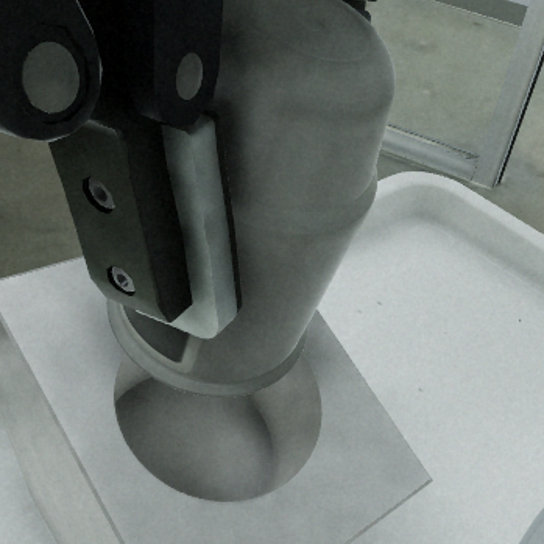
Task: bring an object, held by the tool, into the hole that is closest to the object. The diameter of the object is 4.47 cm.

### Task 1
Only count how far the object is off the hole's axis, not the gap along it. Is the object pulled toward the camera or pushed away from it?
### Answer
pushed
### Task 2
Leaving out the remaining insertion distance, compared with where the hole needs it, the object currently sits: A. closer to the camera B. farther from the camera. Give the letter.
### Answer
B
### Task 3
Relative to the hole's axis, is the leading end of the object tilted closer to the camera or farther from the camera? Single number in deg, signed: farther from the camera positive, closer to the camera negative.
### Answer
-2.4
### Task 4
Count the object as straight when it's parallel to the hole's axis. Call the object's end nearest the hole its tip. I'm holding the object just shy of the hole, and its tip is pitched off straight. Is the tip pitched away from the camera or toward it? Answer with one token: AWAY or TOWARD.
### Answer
TOWARD
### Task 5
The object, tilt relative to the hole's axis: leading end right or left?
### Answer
right
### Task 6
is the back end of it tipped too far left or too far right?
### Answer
left
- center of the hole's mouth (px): x=225, y=396
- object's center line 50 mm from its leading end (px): x=270, y=144
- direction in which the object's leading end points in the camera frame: [-0.36, 0.55, 0.76]
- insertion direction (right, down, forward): [-0.41, 0.48, 0.77]
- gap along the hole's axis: 9.3 mm
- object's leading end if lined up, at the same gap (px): x=236, y=379
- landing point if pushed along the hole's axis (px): x=201, y=333
